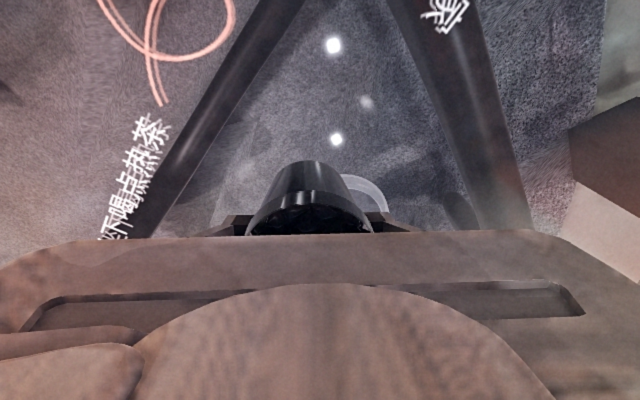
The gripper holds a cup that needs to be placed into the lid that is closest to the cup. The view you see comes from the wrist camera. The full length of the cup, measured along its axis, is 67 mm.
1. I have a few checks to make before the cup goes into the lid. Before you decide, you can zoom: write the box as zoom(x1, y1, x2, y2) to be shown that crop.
zoom(130, 30, 430, 330)
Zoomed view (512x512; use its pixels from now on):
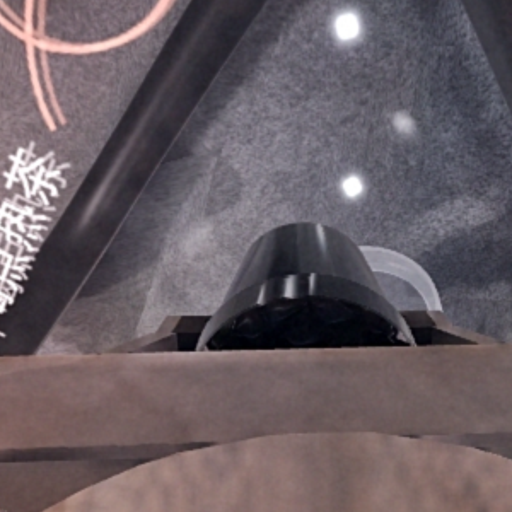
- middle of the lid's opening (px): x=362, y=332
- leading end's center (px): x=304, y=281
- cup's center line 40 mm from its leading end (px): x=305, y=341
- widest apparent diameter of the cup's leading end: 130 px
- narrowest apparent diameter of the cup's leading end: 114 px
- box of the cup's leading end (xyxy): [238, 221, 368, 335]
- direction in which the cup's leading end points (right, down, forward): [-0.05, -0.49, 0.87]
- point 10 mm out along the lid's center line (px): x=365, y=346
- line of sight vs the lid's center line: 36 degrees
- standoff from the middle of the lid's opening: 4.1 mm
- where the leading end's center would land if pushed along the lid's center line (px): x=304, y=276
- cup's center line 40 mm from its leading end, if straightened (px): x=303, y=343
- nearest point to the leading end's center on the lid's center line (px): x=363, y=338

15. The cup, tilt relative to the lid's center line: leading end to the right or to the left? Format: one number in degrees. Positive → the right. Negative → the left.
-1

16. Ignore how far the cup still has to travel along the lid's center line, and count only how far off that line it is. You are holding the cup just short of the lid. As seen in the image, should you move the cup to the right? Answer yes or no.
Yes

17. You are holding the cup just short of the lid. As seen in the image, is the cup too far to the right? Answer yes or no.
No

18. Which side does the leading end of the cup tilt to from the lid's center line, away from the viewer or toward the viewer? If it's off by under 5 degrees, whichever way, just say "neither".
neither

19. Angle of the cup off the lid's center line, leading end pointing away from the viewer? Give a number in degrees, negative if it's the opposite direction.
1

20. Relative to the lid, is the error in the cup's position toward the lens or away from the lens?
Toward the lens

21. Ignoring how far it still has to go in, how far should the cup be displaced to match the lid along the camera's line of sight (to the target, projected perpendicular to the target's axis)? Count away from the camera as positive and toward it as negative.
+29.5 mm
